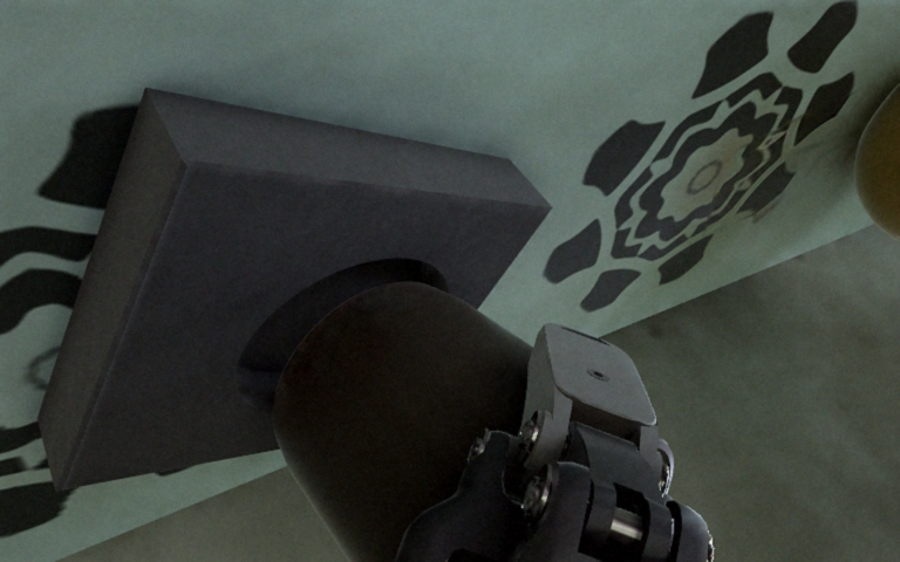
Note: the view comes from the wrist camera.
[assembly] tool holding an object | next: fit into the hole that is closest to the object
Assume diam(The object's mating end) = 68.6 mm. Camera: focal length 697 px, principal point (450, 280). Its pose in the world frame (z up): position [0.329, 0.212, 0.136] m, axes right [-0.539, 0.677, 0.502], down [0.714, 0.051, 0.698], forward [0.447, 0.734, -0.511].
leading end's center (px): (369, 374)
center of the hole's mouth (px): (349, 342)
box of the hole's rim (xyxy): [237, 258, 448, 414]
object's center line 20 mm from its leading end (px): (409, 414)
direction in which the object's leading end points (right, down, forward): [-0.63, -0.47, 0.62]
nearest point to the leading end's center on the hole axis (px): (368, 375)
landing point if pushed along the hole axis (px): (350, 341)
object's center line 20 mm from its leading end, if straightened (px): (400, 429)
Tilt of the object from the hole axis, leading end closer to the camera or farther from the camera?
farther
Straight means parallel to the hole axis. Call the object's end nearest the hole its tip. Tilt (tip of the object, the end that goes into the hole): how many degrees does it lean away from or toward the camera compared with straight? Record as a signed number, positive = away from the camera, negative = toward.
11°
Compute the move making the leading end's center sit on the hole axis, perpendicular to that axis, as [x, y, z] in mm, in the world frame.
[0.4, 0.0, 0.0]
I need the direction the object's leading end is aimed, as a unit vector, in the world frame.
[0.28, 0.00, -0.96]
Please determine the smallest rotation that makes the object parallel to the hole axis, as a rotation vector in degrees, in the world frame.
[0, 16, 0]
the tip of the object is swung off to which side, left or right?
left
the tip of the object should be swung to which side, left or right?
right
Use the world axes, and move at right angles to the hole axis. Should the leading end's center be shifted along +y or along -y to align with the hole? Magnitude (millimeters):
0.0 mm
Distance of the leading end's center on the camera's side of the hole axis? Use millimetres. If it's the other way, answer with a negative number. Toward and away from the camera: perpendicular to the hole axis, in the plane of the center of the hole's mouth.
0.3
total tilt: 16°
